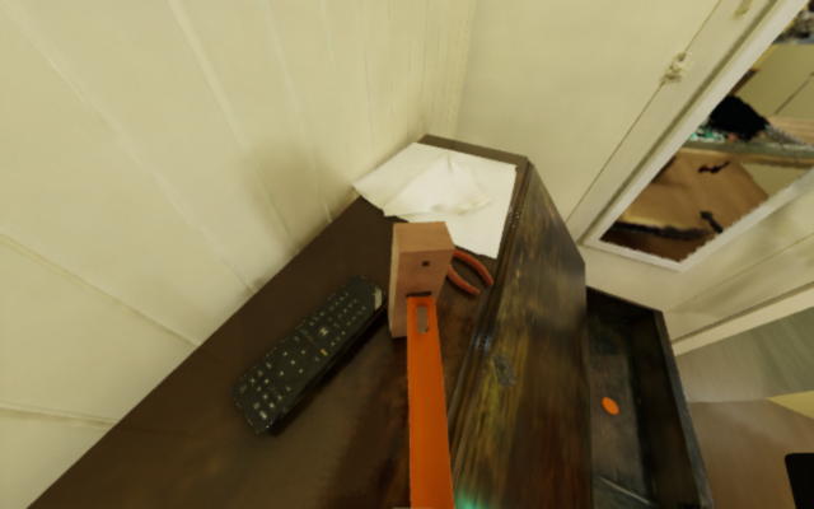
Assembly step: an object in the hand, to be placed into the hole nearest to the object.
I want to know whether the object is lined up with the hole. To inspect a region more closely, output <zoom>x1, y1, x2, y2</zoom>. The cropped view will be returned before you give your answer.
<zoom>340, 250, 510, 420</zoom>
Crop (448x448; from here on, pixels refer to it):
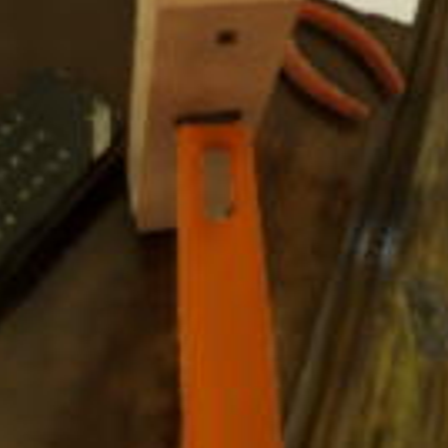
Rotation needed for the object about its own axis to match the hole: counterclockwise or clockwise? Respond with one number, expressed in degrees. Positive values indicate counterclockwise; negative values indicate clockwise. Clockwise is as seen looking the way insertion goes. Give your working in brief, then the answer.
Across its leading end, its midline runs from (177, 128) to (248, 126)
Matched to the hole, that would run from (177, 126) to (248, 128)
So it's rolled about 6° counterclockwise
=> -6
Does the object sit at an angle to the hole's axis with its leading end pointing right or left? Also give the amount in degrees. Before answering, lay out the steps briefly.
Leading end at (213, 127)
50 mm back along its center line: (224, 291)
If it were straight, that would be at (252, 296)
The difference has a component of 25.9 px left
At about 3.96 px/mm, that's 25.9 / 3.96 = 6.5 mm
Its tail end leans asin(6.5 / 50) = 7° that way, so its leading end points right
=> Right, 7 degrees
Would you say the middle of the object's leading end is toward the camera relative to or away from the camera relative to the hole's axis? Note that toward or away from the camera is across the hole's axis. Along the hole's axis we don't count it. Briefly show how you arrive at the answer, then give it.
Leading end at (213, 127), hole at (208, 118)
Gap along the axis ≈ 8.6 mm
Pushed straight in, it lands at (207, 103)
Its miss has a component of 14.8 px toward the camera
Scale that way ≈ 1.62 px/mm
Offset = 14.8 / 1.62 = 9.1 mm
=> Toward
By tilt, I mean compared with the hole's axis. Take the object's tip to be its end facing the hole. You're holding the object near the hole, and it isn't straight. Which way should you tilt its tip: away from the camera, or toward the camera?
toward
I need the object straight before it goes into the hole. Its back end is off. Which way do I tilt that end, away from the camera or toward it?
Away from the camera.
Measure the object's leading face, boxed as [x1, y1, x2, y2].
[177, 121, 248, 133]
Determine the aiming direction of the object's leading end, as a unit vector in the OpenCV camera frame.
[-0.01, -0.69, 0.73]
